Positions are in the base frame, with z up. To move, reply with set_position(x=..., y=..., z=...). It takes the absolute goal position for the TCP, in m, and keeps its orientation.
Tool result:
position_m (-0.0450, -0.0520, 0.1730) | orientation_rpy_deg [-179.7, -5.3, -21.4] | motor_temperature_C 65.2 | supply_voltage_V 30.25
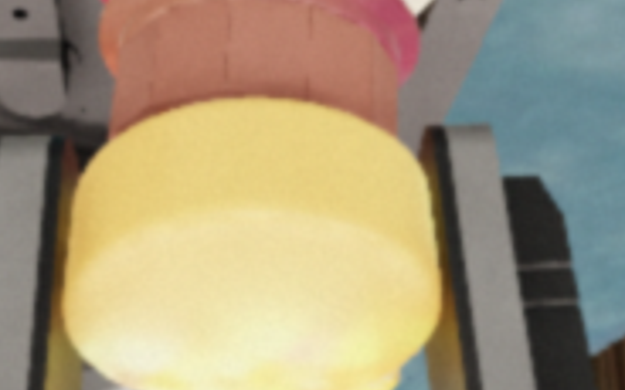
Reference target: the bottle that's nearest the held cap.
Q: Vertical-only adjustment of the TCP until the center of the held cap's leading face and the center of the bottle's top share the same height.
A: set_position(x=-0.0450, y=-0.0520, z=0.1678)
